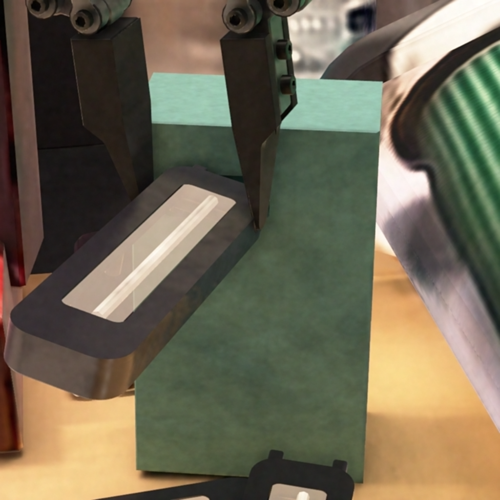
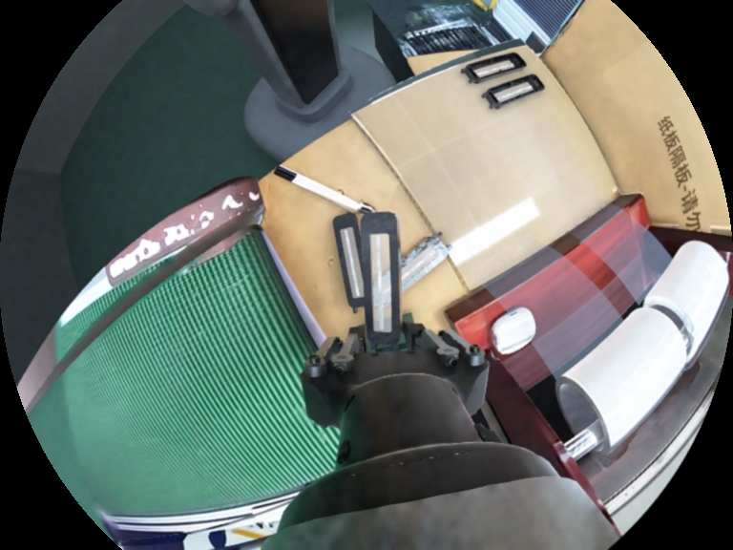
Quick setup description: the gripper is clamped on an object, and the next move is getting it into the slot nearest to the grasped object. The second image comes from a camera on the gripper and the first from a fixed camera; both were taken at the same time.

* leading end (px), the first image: (229,188)
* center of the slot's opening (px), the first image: (215,196)
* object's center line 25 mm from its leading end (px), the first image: (200,218)
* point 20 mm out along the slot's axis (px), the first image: (207,221)
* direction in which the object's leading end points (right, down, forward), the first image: [0.32, -0.37, 0.87]
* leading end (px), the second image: (384,348)
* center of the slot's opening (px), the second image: (391,348)
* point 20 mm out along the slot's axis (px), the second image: (385,330)
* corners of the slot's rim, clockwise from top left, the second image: (375,349), (407,341), (408,348), (373,356)
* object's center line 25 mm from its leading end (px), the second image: (384,323)
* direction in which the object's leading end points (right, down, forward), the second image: [0.05, 0.99, 0.15]
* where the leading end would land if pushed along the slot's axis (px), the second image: (385,352)
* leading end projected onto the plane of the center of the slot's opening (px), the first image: (231,183)
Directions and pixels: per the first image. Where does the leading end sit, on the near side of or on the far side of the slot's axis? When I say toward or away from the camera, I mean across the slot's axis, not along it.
near side
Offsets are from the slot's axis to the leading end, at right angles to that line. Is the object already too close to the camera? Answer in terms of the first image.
Yes
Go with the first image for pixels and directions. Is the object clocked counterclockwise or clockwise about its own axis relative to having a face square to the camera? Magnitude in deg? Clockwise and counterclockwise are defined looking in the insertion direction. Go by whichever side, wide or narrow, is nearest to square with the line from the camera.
29° counterclockwise
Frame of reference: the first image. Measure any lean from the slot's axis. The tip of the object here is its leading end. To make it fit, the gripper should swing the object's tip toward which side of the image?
Left
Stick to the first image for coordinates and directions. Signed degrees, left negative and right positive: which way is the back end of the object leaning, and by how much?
-13°
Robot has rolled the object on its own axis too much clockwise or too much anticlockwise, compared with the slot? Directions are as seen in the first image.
clockwise
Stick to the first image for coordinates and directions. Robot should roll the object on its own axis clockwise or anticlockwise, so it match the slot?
anticlockwise
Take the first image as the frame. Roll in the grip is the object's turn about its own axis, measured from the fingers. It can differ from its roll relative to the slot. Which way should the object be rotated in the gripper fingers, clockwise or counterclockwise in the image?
Counterclockwise
